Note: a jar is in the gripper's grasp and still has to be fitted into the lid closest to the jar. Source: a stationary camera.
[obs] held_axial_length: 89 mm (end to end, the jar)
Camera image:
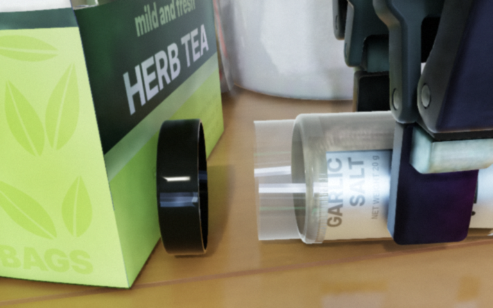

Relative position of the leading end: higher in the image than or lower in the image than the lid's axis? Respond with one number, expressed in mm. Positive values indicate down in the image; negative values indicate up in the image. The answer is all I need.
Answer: -1
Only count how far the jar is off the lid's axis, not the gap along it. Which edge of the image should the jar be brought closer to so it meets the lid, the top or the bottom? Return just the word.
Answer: bottom
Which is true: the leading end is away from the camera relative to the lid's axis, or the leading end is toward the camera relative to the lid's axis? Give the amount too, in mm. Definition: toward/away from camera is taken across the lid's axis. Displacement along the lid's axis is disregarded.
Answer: Unclear from this view: somewhere between 10 mm toward and 10 mm away. A closer look or another angle would help.
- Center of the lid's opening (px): [203, 185]
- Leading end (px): [256, 180]
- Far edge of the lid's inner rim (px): [207, 185]
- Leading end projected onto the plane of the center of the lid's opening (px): [203, 182]
